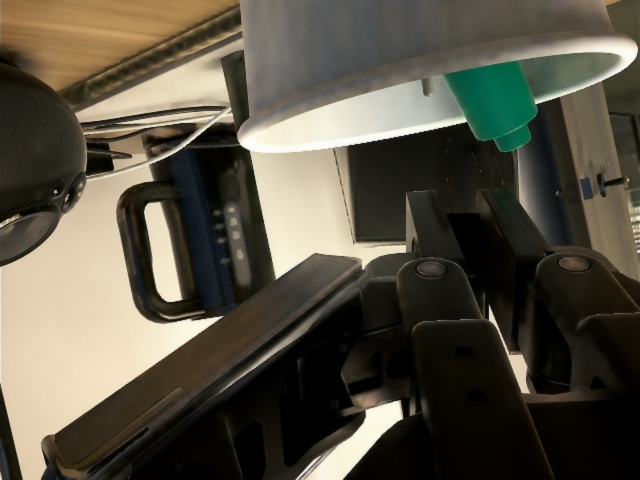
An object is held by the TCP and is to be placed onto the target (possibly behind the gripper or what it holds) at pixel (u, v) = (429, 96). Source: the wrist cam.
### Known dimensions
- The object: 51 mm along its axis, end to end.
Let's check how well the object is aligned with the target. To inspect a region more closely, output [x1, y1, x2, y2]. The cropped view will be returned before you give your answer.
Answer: [340, 50, 560, 270]
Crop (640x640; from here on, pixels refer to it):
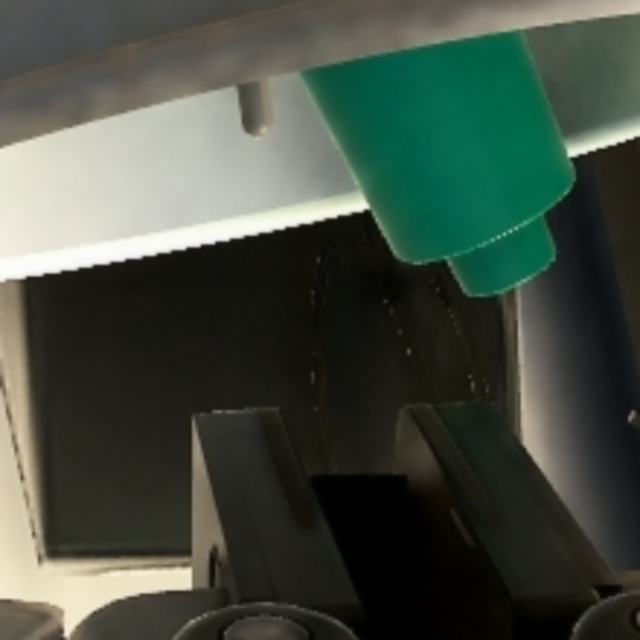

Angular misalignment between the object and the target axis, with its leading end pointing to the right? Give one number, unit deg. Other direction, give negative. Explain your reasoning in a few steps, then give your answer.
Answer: Leading end at (336, 475)
10 mm back along its center line: (340, 600)
If it were straight, that would be at (363, 598)
The difference has a component of 22.2 px to the left
At about 12.78 px/mm, that's 22.2 / 12.78 = 1.7 mm
Its tail end leans asin(1.7 / 10) = 10° that way, so its leading end points to the right
Final answer: 10

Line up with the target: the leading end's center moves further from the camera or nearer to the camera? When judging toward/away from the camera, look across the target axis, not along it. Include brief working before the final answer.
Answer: Leading end at (336, 475), target at (260, 135)
Gap along the axis ≈ 28.0 mm
Pushed straight on, it lands at (263, 129)
Its miss has a component of 4.7 px nearer to the camera
Scale that way ≈ 1.78 px/mm
Offset = 4.7 / 1.78 = 2.6 mm
Final answer: Further

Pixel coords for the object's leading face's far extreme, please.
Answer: (336, 474)

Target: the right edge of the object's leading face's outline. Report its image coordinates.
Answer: (416, 472)

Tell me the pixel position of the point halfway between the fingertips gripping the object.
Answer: (336, 514)

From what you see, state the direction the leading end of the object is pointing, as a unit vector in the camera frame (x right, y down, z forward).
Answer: [-0.04, -1.00, -0.05]

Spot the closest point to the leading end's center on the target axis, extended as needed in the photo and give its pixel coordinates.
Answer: (333, 475)
